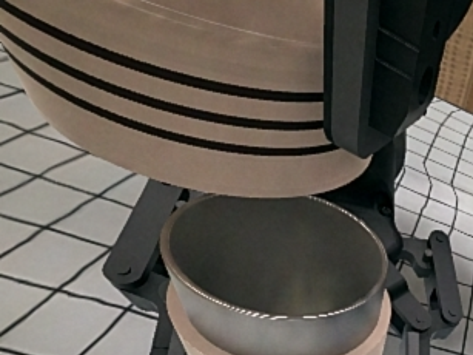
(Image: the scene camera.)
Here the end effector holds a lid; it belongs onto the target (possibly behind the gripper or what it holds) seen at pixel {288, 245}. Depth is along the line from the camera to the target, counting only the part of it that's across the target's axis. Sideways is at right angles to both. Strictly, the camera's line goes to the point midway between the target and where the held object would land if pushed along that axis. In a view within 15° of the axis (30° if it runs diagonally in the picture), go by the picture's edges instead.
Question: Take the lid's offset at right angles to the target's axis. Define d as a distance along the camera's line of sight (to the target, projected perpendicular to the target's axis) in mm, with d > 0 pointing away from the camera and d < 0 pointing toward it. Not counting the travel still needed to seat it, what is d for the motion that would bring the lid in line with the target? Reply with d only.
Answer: -14.9
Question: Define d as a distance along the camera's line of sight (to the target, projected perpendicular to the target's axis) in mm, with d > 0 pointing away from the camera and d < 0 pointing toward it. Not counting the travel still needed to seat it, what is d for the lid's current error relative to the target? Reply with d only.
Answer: 14.9
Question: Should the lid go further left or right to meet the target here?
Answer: right
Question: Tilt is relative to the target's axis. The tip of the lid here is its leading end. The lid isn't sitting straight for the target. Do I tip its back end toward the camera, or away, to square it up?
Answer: Away
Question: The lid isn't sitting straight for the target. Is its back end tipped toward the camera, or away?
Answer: Toward
